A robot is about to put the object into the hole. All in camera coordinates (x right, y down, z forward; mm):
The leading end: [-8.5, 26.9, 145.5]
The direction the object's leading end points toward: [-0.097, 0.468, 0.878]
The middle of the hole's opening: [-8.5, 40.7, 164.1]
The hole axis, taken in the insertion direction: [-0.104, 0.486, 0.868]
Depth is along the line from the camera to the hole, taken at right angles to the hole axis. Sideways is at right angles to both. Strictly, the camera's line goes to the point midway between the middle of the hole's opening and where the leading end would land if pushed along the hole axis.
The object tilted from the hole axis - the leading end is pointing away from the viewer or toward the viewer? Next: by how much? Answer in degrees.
Away, 1°
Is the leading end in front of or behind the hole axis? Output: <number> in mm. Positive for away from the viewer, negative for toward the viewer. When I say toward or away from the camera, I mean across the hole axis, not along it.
3
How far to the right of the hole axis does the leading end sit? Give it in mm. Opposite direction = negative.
-3
